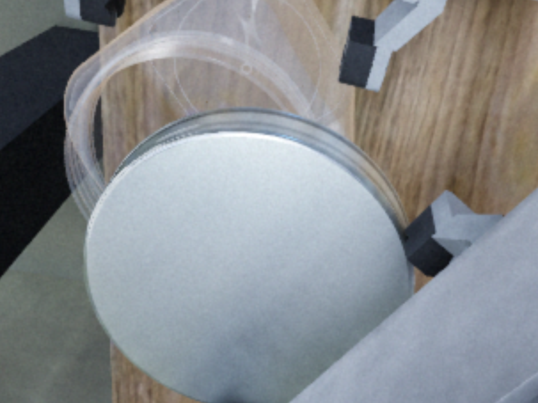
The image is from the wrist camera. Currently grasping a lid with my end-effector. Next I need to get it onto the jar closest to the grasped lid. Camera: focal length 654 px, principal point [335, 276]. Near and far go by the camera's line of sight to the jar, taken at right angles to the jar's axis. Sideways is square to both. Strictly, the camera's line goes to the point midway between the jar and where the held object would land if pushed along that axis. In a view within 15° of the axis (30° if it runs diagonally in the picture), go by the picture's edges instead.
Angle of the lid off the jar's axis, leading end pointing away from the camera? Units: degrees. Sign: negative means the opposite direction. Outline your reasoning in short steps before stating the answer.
If it were straight, the lid would be seen about 32° from end-on
It's seen about 31° from end-on
Its tail end leans 32 - 31 = 1° toward the camera, so its leading end points away from the camera
Answer: 1
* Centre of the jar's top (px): [189, 179]
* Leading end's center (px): [256, 260]
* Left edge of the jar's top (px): [64, 132]
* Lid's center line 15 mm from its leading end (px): [248, 290]
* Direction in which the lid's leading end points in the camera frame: [0.02, -0.52, 0.85]
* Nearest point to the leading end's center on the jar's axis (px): [162, 233]
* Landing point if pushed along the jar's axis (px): [269, 203]
